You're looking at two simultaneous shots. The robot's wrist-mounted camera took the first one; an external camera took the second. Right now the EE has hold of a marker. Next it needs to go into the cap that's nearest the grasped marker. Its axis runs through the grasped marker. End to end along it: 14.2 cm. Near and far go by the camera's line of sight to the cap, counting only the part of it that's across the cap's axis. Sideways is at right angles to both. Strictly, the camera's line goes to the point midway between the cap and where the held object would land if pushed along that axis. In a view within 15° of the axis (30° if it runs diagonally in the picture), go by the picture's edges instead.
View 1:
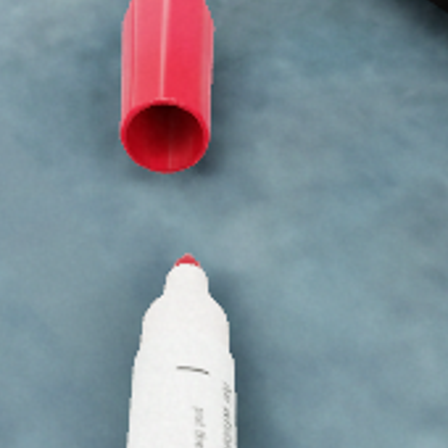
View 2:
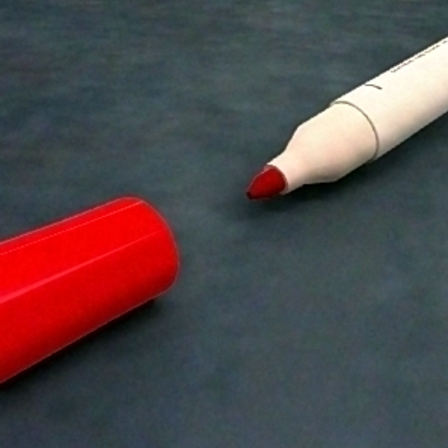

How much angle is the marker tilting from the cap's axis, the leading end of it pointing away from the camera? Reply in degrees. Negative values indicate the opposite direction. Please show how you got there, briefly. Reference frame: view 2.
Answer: Leading end at [249, 195]
50 mm back along its center line: [424, 87]
If it were straight, that would be at [419, 118]
The difference has a component of 19.4 px towards the camera
At about 3.39 px/mm, that's 19.4 / 3.39 = 5.7 mm
Its back end leans asin(5.7 / 50) = 7° that way, so its leading end points away from the camera
Answer: +7

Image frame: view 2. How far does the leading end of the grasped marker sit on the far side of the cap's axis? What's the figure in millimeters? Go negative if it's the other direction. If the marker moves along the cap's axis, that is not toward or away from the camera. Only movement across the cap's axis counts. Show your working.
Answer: View 2: leading end at [249, 195], cap at [143, 244]
View 1: leading end at [187, 258], cap at [164, 137]
Let g be the gap along the axis, d the offset away from view 2's camera, and s the offset downward in view 2
s ≈ -0.1 mm
In view 2 it looks 18.2 mm out along the axis: 0.86 g - 0.51 d = 18.2
In view 1 it looks 17.8 mm out along the axis: 0.63 g + 0.48 d + 0.61 s = 17.8
Solving: g = 24.3 mm, d = 5.3 mm
Answer: +5.3

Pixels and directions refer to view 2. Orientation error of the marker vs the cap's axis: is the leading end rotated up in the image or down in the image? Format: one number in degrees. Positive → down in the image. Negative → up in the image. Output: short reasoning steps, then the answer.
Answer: Leading end at [249, 195]
50 mm back along its center line: [424, 87]
If it were straight, that would be at [419, 118]
The difference has a component of 25.9 px up in the image
At about 4.38 px/mm, that's 25.9 / 4.38 = 5.9 mm
Its back end leans asin(5.9 / 50) = 7° that way, so its leading end points down in the image
Answer: +7
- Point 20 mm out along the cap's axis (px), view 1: [162, 222]
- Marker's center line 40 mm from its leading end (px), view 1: [182, 438]
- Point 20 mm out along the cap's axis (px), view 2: [248, 196]
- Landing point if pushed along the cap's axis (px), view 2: [124, 252]
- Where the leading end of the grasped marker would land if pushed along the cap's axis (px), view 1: [188, 154]

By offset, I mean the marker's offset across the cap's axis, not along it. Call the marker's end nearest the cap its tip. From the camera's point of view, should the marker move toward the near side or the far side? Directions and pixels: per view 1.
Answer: Toward the near side.
